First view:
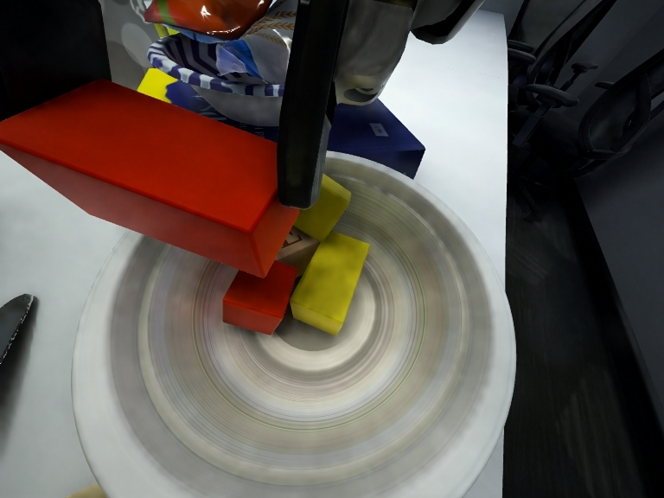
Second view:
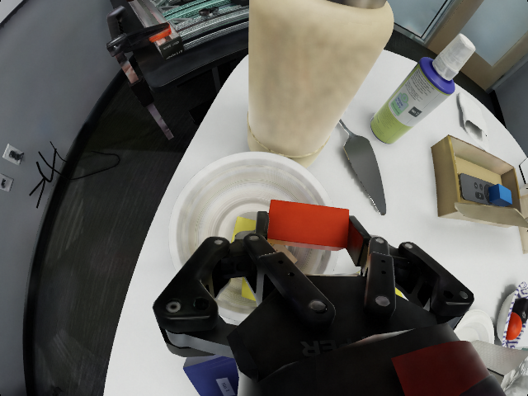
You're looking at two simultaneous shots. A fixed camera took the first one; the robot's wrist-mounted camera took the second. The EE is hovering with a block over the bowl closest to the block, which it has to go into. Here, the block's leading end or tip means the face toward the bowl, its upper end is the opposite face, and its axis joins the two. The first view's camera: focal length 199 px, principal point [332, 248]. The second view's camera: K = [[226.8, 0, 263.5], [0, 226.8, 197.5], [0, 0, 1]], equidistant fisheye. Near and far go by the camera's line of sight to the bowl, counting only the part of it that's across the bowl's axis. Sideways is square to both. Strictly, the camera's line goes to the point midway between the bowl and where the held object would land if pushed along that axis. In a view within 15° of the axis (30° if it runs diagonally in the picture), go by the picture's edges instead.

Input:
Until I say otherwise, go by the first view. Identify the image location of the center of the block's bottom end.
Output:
[205, 214]
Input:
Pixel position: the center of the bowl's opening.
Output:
[317, 251]
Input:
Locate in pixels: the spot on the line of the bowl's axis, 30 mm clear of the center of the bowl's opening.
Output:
[320, 195]
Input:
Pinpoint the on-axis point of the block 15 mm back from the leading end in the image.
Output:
[185, 181]
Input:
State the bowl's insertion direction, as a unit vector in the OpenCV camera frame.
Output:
[-0.10, 0.56, 0.82]
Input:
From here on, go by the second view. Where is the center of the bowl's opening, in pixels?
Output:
[254, 234]
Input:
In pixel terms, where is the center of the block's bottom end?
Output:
[304, 230]
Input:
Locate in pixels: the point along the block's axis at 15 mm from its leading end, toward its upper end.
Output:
[306, 226]
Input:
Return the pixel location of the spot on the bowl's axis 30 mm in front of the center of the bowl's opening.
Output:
[255, 230]
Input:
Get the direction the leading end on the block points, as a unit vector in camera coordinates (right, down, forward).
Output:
[0.04, 0.33, 0.94]
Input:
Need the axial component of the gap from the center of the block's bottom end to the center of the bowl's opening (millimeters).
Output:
15
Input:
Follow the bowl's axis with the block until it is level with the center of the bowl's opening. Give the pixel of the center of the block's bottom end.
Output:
[300, 231]
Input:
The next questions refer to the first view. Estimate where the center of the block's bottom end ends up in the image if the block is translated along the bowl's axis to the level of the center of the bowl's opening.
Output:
[220, 239]
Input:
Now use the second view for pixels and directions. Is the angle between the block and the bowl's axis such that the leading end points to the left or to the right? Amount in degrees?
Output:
5° right
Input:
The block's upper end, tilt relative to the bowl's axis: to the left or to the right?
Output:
left
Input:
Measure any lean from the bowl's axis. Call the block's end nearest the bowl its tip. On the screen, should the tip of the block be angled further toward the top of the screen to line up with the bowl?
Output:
Yes
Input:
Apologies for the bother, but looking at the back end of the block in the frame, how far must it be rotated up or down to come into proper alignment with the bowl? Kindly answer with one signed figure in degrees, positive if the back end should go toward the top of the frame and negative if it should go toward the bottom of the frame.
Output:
-5°
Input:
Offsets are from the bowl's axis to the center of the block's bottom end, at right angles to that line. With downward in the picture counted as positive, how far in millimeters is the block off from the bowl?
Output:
-2 mm
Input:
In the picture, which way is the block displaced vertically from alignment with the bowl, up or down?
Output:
Up
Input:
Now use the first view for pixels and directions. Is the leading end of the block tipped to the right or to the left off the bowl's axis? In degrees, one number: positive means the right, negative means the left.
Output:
-2
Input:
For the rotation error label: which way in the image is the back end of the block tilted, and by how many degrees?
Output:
Right, 2°
